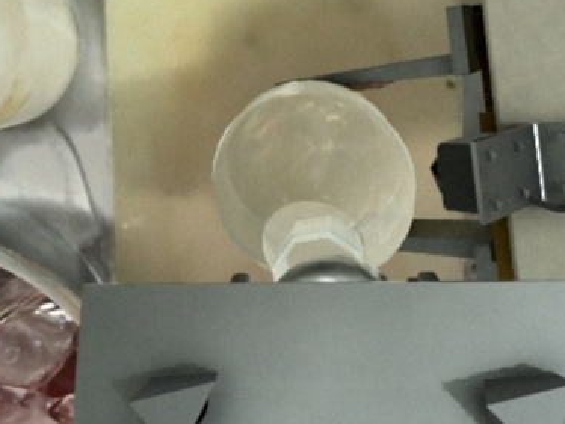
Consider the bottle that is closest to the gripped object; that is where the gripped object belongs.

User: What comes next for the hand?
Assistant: Tilt the gripped object's tail end 2° left and 9° to the near side, pivoting on its leading end. Shift the gripped object 0.40 cm left. Then push it straight on.
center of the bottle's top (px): [319, 279]
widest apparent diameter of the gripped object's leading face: 140 px
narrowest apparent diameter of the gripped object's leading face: 125 px
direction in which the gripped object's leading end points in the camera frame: [0.08, -0.20, 0.98]
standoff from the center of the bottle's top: 2.42 cm
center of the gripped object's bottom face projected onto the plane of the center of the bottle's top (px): [335, 278]
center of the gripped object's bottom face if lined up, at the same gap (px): [315, 318]
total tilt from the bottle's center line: 9°
